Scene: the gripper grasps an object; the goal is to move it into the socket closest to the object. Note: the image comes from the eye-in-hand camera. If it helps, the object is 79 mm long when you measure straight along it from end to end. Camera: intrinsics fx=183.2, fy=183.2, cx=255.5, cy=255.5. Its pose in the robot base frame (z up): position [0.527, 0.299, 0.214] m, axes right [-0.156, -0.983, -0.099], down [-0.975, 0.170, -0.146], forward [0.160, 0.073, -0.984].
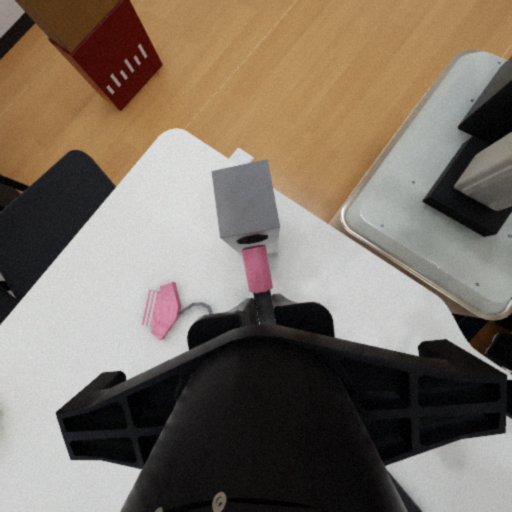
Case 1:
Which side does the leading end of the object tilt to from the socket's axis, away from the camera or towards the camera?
towards
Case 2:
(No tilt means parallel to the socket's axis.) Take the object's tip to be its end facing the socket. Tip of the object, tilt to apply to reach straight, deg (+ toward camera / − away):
-16°
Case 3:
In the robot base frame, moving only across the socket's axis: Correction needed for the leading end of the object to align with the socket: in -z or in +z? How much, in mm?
Unclear from this view: somewhere between 3.0 mm -z and 9.0 mm +z. I'd look again from closer, or from another side.
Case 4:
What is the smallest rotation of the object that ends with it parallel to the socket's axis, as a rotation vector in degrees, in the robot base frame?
[0, 16, 0]
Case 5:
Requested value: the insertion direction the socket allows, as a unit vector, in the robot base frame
[1.00, 0.00, 0.00]
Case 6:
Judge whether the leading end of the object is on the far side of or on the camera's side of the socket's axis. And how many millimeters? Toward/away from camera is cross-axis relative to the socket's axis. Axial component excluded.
Hard to tell from this view: probably between 1.0 mm to the camera's side and 12.0 mm to the far side. A closer look or another angle would help.
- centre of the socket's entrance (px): [252, 239]
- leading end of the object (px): [253, 246]
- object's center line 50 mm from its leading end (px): [264, 306]
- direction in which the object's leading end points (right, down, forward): [-0.18, -0.98, -0.12]
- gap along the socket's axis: 4.5 mm
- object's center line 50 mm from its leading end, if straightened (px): [264, 312]
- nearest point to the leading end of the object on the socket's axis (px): [253, 245]
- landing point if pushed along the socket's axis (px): [252, 241]
